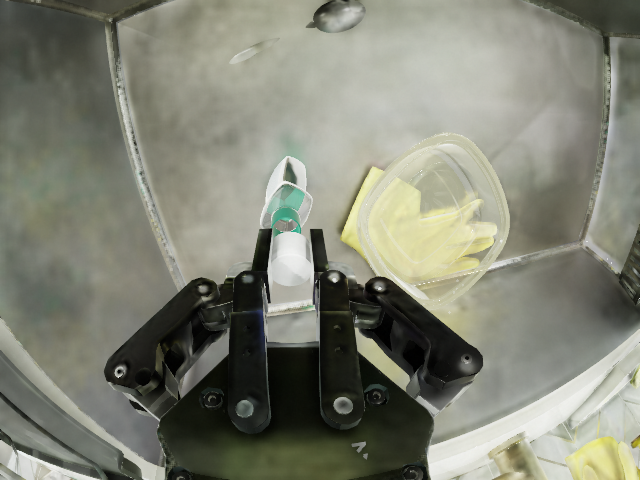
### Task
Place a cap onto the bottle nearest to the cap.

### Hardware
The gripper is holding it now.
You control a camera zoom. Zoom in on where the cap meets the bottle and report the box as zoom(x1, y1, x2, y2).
zoom(250, 170, 370, 290)
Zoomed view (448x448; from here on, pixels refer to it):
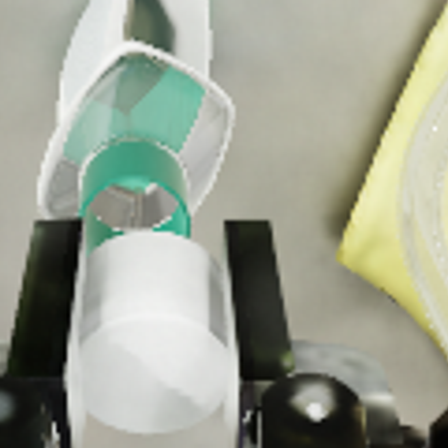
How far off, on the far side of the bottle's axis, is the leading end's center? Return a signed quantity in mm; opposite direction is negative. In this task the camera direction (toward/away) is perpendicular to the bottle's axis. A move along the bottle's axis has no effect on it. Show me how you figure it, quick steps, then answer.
Leading end at (149, 292), bottle at (134, 228)
Gap along the axis ≈ 31.1 mm
Pushed straight on, it lands at (146, 203)
Its miss has a component of 24.4 px toward the camera
Scale that way ≈ 5.12 px/mm
Offset = 24.4 / 5.12 = 4.8 mm
Answer: -4.8
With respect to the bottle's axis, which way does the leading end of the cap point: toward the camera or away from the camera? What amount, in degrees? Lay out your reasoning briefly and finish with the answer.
If it were straight, the cap would be seen about 30° from end-on
It's seen about 39° from end-on
Its tail end leans 39 - 30 = 9° away from the camera, so its leading end points toward the camera
Answer: toward, 9 deg
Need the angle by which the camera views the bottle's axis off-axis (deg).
27 deg
